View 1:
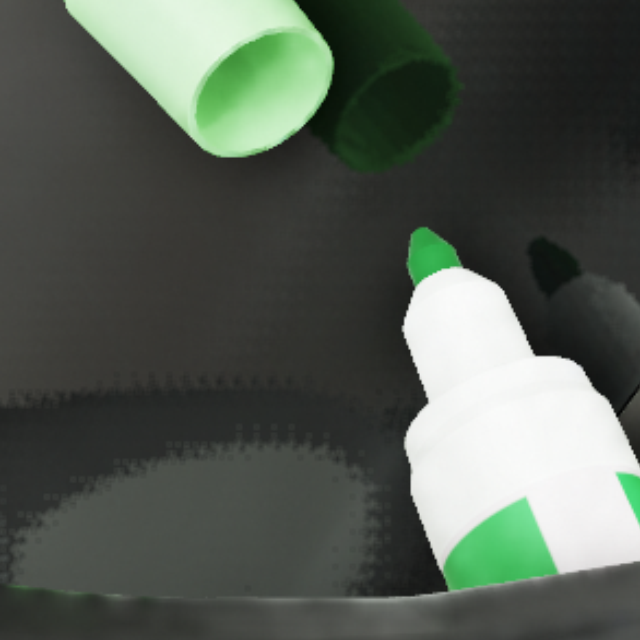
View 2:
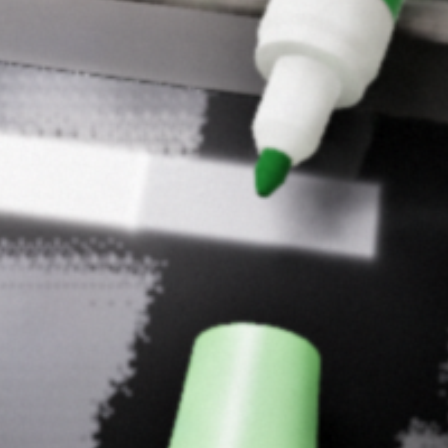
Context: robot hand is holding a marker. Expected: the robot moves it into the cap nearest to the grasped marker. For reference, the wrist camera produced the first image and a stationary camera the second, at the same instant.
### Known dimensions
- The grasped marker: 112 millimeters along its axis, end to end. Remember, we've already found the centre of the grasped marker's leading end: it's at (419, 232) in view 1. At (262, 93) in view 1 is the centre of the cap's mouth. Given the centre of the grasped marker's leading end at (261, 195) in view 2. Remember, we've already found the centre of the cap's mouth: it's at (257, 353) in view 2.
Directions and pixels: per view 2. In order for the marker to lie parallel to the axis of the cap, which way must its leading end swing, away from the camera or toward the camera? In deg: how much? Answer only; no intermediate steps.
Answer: 9° toward

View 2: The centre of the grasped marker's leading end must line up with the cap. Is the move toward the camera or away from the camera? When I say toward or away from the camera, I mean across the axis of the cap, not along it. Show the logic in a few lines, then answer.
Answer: View 2: leading end at (261, 195), cap at (257, 353)
View 1: leading end at (419, 232), cap at (262, 93)
Let g be the gap along the axis, d the offset away from view 2's camera, and s the offset to the right in view 2
s ≈ -2.2 mm
In view 2 it looks 20.9 mm out along the axis: 0.9 g - 0.44 d = 20.9
In view 1 it looks 18.0 mm out along the axis: 0.76 g + 0.56 d + 0.34 s = 18.0
Solving: g = 23.8 mm, d = 1.2 mm
Answer: toward

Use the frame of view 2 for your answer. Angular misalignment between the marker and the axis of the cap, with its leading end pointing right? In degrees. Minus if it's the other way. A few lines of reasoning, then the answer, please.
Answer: Leading end at (261, 195)
20 mm back along its center line: (310, 70)
If it were straight, that would be at (278, 75)
The difference has a component of 30.9 px right
At about 7.23 px/mm, that's 30.9 / 7.23 = 4.3 mm
Its rear end leans asin(4.3 / 20) = 12° that way, so its leading end points left
Answer: -12
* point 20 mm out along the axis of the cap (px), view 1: (375, 223)
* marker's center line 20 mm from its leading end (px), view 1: (500, 421)
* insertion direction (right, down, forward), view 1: [-0.62, -0.61, 0.49]
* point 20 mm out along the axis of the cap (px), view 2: (275, 217)
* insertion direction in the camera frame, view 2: [-0.11, 0.89, -0.44]
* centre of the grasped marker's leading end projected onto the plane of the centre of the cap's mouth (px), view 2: (239, 355)
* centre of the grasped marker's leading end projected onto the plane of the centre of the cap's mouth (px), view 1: (282, 76)
